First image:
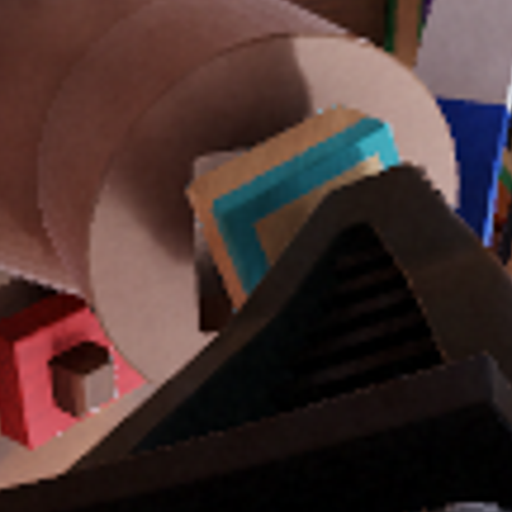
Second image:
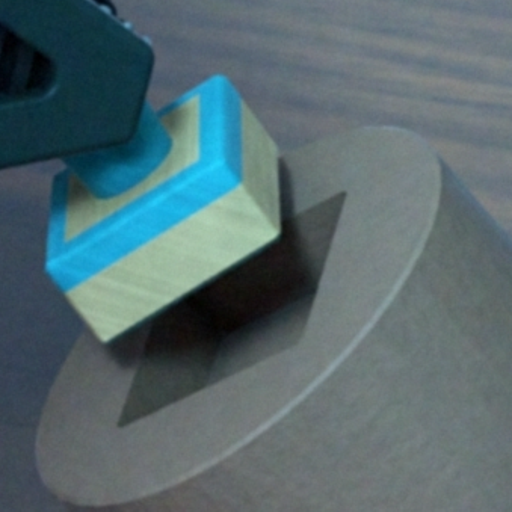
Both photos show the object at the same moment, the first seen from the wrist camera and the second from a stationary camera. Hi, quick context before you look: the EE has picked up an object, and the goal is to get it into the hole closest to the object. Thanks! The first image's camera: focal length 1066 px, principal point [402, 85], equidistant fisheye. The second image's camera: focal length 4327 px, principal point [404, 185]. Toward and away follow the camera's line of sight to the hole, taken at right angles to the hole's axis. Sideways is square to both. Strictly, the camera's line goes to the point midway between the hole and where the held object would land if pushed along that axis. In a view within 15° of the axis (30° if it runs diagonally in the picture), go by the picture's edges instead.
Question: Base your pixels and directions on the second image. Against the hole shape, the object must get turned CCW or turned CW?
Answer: CW

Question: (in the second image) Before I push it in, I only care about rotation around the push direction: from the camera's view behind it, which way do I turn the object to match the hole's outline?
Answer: Clockwise

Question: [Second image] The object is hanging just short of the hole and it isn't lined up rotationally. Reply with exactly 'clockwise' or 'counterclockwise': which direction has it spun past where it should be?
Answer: counterclockwise

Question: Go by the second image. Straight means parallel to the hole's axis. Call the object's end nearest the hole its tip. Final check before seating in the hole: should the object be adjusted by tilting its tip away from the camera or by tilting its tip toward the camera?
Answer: It should be adjusted by tilting its tip 2° away from the camera.

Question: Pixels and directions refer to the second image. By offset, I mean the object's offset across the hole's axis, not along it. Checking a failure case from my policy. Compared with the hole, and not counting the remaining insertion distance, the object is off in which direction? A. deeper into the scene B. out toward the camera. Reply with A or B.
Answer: A

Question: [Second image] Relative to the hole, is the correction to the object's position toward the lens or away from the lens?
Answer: Toward the lens

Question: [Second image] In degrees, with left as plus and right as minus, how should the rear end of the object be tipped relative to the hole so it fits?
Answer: +5°

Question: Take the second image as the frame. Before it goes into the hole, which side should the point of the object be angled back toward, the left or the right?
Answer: It should be angled back toward the right.
